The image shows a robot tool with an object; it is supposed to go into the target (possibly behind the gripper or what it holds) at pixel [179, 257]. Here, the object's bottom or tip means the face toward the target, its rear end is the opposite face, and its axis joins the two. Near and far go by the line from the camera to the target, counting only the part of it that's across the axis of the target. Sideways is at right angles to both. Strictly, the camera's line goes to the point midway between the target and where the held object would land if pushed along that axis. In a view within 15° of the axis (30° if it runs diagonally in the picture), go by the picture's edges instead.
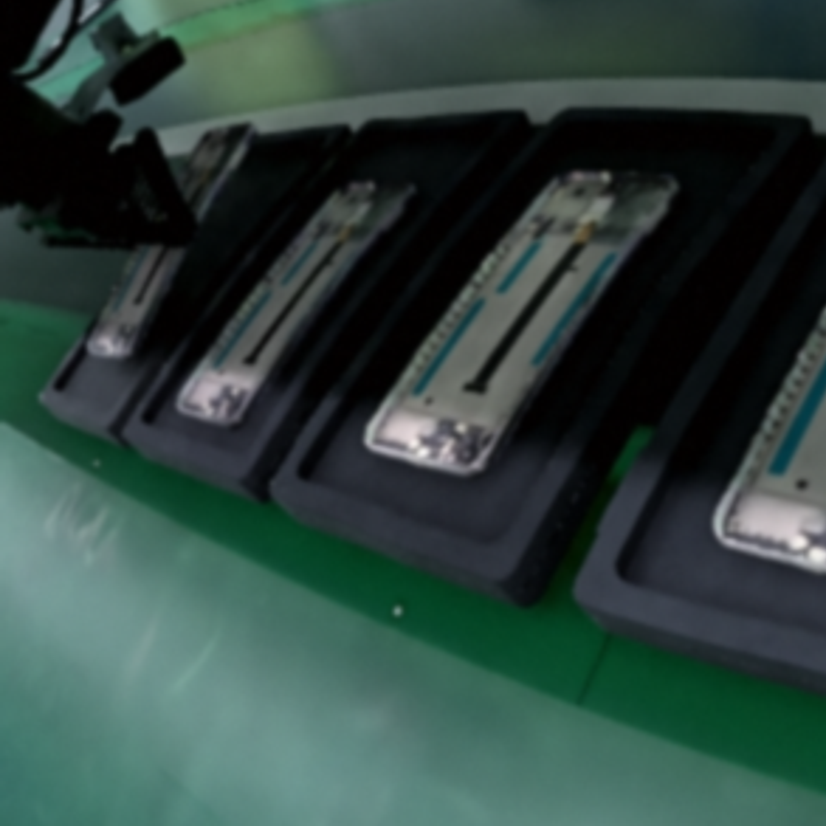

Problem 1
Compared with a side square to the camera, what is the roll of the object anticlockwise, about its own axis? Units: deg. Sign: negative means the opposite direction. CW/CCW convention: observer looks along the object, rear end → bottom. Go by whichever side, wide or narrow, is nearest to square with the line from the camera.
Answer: 14
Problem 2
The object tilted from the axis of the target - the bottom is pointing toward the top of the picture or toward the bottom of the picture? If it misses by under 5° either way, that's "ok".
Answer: Up
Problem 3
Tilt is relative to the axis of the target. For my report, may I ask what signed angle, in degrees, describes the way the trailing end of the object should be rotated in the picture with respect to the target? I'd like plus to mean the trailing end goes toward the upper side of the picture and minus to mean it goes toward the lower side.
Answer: +11°
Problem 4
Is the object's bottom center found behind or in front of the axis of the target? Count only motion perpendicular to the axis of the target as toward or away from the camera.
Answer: In front
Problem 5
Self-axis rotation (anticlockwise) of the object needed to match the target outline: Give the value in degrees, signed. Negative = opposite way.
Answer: -1
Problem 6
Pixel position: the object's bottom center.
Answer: [171, 240]
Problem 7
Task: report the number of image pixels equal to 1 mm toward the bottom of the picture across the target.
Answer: 1.5
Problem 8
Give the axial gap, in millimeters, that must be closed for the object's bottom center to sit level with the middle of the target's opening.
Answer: 22 mm
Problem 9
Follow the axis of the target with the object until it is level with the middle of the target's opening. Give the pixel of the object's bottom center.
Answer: [189, 263]
